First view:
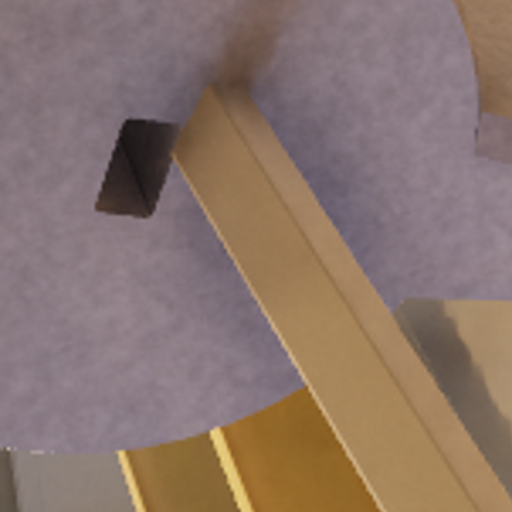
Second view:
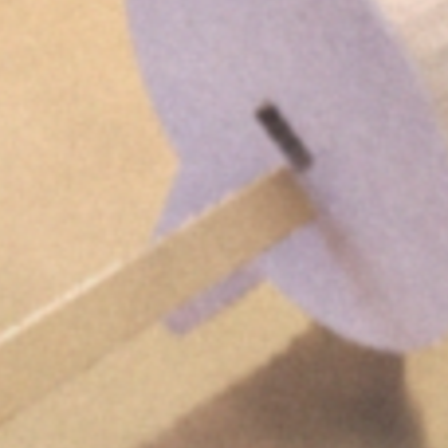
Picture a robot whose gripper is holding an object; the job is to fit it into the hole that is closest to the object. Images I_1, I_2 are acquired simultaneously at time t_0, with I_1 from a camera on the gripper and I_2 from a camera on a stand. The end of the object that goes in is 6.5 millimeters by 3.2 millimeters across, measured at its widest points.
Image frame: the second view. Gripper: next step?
Tilt the object's back end 3° up in the image and 6° toward the camera, pivoting on its leading end. Roll it 10° counterclockwise, as seen from its back end. Move the object 4.8 mm up in the image and 2.7 mm toward the camera. Then push it straight in.
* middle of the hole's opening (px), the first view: (138, 168)
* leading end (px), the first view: (209, 124)
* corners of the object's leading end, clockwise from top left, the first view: (209, 80), (250, 91), (210, 167), (168, 156)
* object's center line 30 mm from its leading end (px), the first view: (388, 398)
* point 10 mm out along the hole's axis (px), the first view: (173, 256)
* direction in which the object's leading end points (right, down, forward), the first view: [-0.44, -0.50, 0.75]
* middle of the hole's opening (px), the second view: (284, 137)
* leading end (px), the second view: (296, 191)
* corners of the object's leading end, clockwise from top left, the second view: (273, 167), (283, 161), (320, 215), (309, 220)
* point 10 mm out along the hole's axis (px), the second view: (192, 189)
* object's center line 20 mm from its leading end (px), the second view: (107, 317)
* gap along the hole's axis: 0.5 mm
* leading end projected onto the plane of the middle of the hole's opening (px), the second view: (300, 188)
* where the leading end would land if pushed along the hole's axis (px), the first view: (208, 120)
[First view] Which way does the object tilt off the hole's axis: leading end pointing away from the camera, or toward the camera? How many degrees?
toward, 2°
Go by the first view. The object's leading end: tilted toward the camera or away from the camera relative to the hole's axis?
toward
